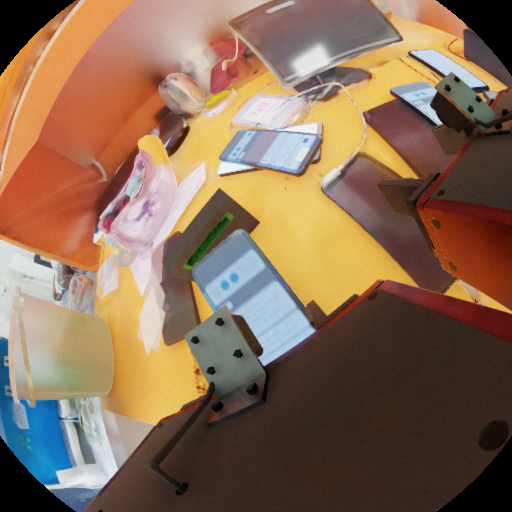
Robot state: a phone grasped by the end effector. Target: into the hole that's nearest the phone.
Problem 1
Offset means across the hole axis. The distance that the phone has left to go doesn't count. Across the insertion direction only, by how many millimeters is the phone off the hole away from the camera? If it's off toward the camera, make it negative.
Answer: -16.3 mm
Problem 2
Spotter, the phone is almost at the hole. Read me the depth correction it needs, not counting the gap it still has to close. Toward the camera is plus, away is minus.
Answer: -16.3 mm
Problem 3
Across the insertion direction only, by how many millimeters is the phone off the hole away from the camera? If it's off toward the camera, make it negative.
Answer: -16.3 mm
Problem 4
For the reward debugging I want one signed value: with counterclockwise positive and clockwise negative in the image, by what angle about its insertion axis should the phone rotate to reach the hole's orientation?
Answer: 6°
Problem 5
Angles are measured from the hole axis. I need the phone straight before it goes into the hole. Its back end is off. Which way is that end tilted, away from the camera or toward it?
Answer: Away from the camera.
